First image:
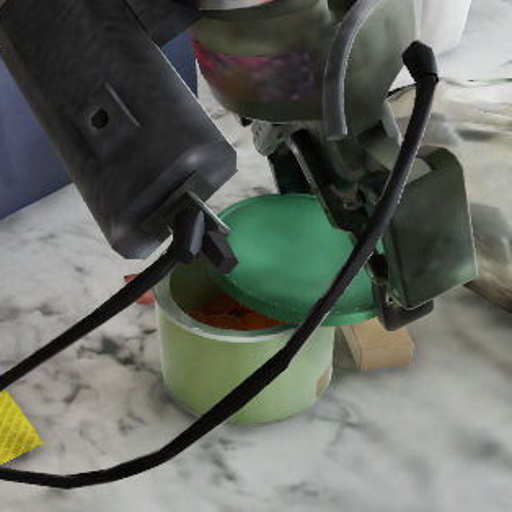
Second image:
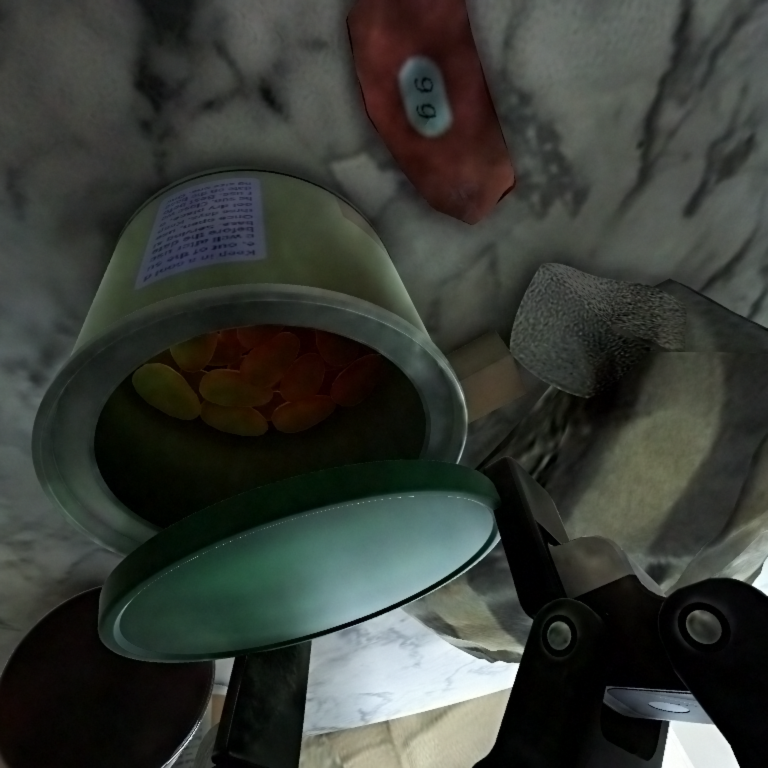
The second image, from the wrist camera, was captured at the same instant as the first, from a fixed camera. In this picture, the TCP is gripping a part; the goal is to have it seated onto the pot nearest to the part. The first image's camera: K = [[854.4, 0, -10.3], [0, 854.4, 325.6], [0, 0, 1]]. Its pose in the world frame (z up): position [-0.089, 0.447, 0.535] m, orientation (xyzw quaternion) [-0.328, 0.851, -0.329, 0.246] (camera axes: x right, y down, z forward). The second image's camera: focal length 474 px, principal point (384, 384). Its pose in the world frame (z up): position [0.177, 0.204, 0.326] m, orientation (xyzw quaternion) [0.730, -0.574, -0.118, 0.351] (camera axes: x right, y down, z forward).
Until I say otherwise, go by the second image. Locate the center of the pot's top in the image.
(276, 471)
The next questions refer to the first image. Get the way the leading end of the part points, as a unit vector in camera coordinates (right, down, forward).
[0.02, 0.72, 0.69]
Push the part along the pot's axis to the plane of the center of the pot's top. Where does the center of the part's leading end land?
(300, 275)
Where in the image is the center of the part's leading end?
(301, 259)
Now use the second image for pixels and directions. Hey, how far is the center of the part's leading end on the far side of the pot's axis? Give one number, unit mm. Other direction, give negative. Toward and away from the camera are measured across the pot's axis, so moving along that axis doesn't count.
+24.6
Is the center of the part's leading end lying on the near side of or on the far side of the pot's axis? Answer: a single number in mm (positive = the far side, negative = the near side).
+24.6
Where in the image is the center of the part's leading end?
(320, 564)
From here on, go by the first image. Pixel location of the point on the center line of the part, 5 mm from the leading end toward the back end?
(304, 251)
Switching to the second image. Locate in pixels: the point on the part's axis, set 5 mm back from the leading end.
(324, 585)
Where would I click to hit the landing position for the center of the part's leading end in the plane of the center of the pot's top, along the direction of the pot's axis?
(315, 529)
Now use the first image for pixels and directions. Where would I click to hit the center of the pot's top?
(243, 274)
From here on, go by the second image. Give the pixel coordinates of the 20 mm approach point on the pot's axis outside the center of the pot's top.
(283, 556)
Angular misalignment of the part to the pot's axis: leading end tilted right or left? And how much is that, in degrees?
left, 4.4 degrees
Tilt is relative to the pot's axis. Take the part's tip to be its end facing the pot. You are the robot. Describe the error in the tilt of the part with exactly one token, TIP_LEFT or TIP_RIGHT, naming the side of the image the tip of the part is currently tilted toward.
TIP_LEFT
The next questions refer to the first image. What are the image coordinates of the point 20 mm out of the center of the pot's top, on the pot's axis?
(243, 241)
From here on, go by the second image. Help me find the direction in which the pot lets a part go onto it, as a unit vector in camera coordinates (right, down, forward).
[-0.23, -0.65, 0.73]
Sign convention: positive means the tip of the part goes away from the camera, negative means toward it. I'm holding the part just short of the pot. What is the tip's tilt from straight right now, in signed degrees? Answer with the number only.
-9.4
